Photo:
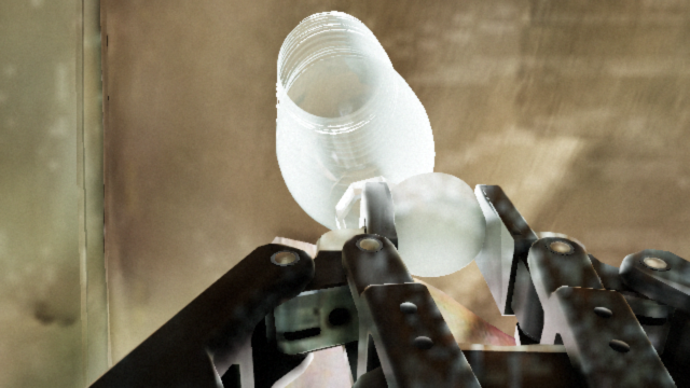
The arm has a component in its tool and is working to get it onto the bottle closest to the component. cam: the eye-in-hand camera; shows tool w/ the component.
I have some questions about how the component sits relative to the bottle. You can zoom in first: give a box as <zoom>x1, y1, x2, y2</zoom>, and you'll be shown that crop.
<zoom>300, 80, 570, 350</zoom>
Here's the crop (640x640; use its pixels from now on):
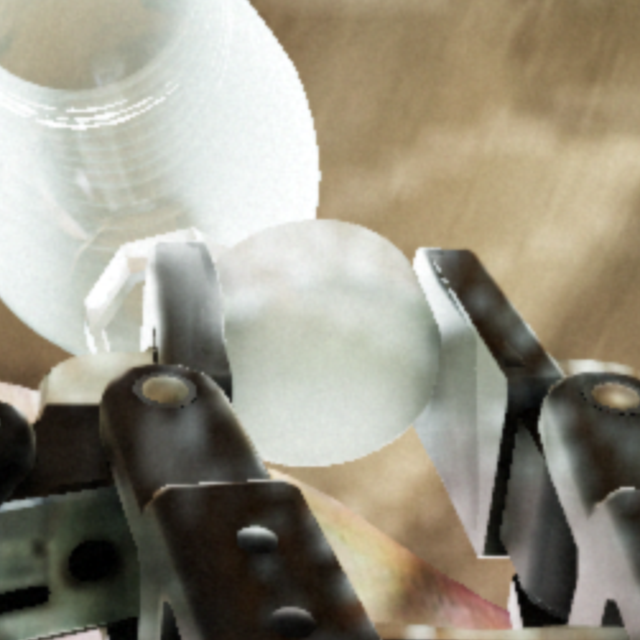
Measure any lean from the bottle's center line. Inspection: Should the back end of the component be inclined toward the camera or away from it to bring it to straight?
The back end should be inclined 3° toward the camera.
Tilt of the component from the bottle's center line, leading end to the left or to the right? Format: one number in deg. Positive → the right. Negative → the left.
5
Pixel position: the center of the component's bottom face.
(305, 320)
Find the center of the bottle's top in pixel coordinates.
(184, 340)
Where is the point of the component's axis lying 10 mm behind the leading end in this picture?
(318, 367)
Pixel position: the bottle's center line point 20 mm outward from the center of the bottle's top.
(208, 426)
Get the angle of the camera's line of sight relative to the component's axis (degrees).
35
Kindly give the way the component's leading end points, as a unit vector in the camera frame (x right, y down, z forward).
[-0.03, -0.53, 0.85]
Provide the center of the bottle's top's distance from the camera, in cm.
17.5 cm
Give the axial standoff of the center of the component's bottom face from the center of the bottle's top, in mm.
6.1
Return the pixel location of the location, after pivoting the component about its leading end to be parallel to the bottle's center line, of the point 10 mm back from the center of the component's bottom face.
(324, 361)
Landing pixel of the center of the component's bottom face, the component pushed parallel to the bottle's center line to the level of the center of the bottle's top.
(294, 297)
